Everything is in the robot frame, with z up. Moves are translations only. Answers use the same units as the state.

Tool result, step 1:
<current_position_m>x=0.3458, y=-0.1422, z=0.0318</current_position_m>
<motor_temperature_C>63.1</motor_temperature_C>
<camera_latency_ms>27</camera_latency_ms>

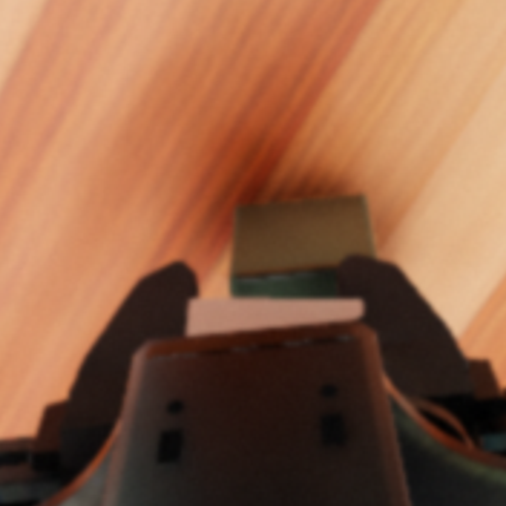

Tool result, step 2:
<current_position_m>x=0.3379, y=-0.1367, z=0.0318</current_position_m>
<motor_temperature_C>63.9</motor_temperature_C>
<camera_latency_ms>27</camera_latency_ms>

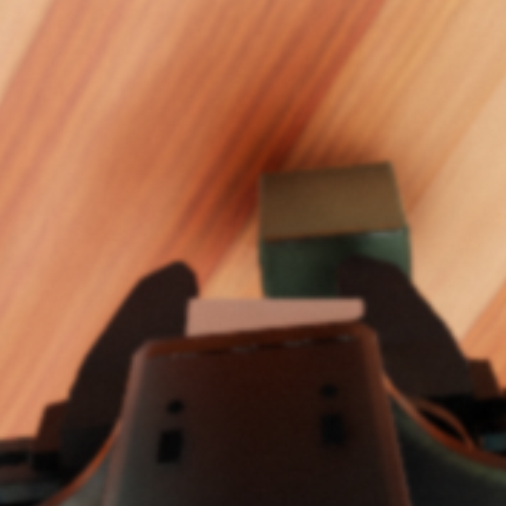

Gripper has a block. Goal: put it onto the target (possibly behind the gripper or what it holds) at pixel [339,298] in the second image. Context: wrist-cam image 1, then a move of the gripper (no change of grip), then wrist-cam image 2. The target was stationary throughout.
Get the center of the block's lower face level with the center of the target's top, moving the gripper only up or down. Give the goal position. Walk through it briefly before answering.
Now at x=0.3379, y=-0.1367, z=0.0318
Move by x=0.0000, y=0.0000, z=-0.0196
x: 0.3379 + 0.0000 = 0.3379
y: -0.1367 + 0.0000 = -0.1367
z: 0.0318 - 0.0196 = 0.0122
Final answer: x=0.3379, y=-0.1367, z=0.0122

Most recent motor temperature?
63.9 C
